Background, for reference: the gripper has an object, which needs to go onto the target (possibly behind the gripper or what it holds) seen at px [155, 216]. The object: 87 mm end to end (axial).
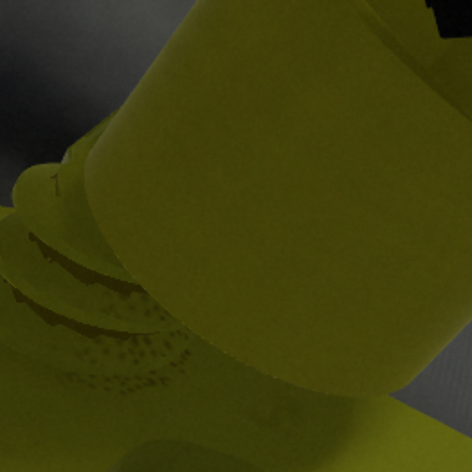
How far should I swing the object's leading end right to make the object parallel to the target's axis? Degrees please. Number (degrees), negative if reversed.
6.0
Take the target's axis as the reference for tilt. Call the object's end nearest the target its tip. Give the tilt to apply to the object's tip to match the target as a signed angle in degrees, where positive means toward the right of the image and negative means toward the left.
+6.0°
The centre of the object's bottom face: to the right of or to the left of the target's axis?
Right
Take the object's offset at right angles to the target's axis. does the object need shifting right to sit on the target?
no
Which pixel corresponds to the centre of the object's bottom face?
[275, 261]
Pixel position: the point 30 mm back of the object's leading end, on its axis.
[436, 72]
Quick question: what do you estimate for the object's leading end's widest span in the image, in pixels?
396 px
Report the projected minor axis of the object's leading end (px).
185 px
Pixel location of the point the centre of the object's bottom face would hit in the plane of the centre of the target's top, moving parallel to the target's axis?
[266, 276]
